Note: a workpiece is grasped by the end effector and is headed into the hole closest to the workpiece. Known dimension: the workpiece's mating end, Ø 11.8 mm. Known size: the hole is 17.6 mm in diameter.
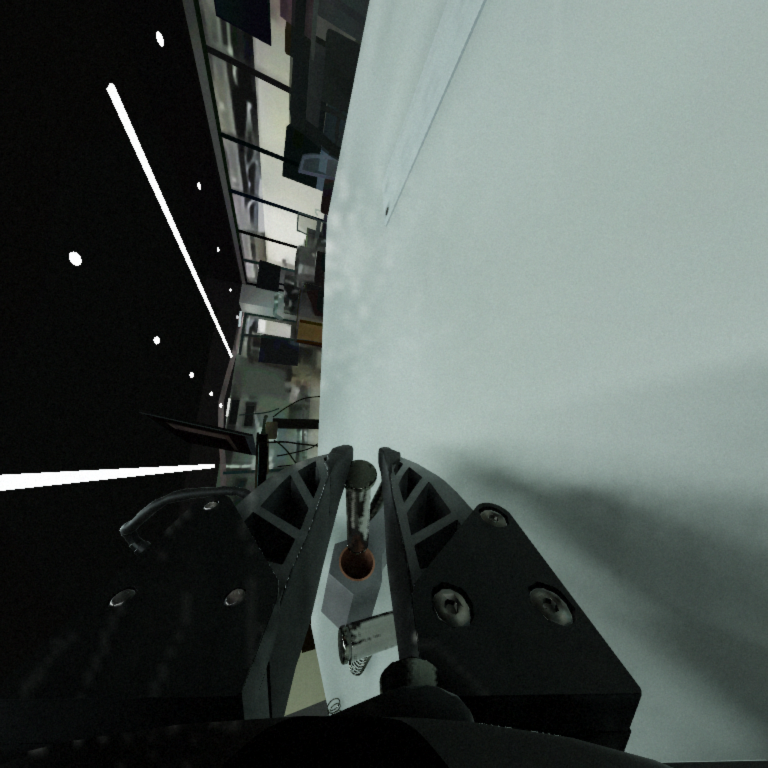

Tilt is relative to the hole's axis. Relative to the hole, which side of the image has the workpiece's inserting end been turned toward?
Right
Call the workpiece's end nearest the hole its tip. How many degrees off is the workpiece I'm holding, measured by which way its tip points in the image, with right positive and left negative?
7°
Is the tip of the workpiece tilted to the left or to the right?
The tip is tilted to the right.
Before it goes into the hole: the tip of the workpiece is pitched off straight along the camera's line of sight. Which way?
Away from the lens
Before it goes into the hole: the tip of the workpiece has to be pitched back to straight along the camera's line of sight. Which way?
Toward the lens
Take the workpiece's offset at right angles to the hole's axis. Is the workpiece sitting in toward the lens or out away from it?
out
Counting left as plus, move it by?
-2 mm
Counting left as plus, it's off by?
2 mm
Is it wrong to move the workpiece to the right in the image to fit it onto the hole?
No
